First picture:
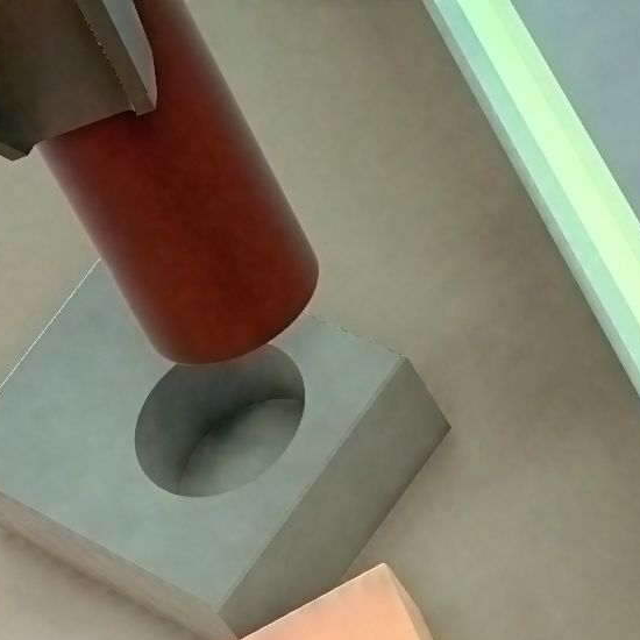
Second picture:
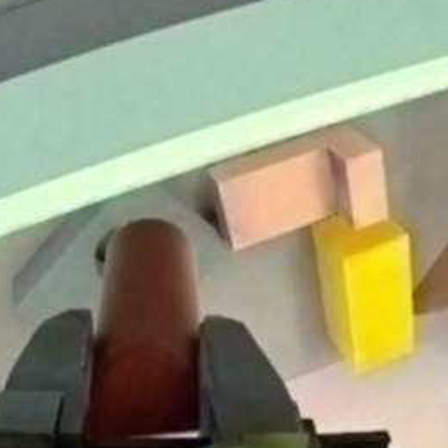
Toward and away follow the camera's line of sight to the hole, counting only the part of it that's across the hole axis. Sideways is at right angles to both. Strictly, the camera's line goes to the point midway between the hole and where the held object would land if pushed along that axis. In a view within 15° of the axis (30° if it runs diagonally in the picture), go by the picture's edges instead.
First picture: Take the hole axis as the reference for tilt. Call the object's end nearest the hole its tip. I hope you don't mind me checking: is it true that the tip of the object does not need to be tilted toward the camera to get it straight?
Yes
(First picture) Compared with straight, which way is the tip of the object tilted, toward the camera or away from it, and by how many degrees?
Toward the camera, 12°
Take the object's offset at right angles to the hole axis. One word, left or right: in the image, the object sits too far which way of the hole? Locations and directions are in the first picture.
right
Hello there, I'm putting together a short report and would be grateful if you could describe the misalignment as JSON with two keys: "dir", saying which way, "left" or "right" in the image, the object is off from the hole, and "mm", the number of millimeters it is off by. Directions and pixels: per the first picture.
{"dir": "right", "mm": 11.8}
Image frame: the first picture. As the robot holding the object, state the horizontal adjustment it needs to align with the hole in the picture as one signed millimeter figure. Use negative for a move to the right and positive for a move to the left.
+11.8 mm
